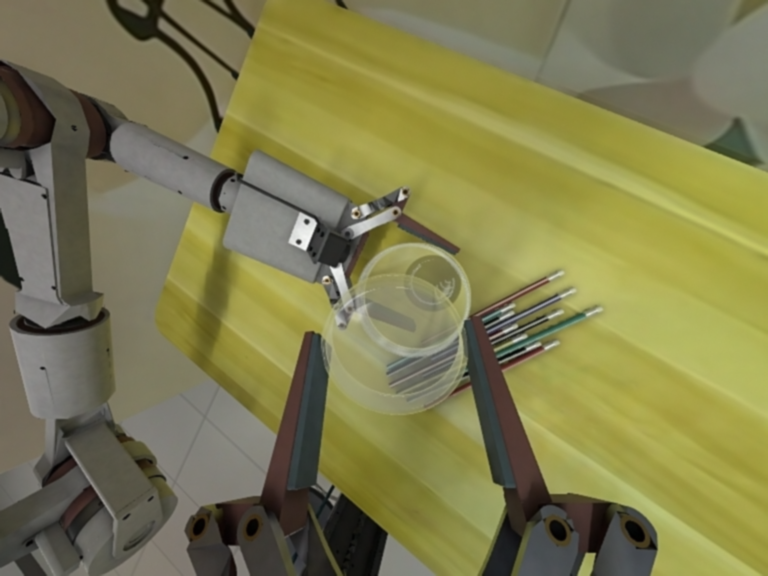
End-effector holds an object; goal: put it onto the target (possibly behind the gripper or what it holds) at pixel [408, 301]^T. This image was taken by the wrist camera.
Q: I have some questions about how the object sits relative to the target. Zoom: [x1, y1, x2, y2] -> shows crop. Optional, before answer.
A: [260, 120, 600, 460]
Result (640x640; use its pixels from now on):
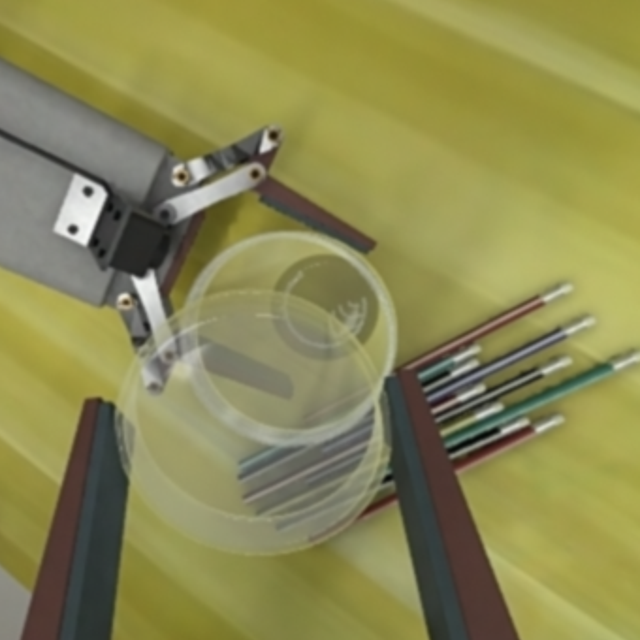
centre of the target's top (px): (279, 341)
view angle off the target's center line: 12°
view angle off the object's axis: 26°
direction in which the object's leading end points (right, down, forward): [0.10, -0.23, 0.97]
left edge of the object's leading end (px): (130, 412)

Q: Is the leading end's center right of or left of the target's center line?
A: left
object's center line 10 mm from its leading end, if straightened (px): (243, 423)

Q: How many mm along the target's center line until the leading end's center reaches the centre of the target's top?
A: Can't tell exactly when looking along the axis: roughly 9 to 24 mm. A side view would settle it.
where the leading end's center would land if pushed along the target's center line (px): (261, 402)

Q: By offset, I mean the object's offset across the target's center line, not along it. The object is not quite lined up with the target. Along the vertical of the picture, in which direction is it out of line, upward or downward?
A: Downward

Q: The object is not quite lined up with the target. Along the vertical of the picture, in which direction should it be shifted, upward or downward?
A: Upward
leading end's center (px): (252, 413)

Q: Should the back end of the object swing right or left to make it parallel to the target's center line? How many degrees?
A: left, 10°

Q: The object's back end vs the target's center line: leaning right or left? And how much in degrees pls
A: right, 10°

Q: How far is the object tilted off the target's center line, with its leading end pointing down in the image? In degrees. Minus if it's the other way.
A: -9
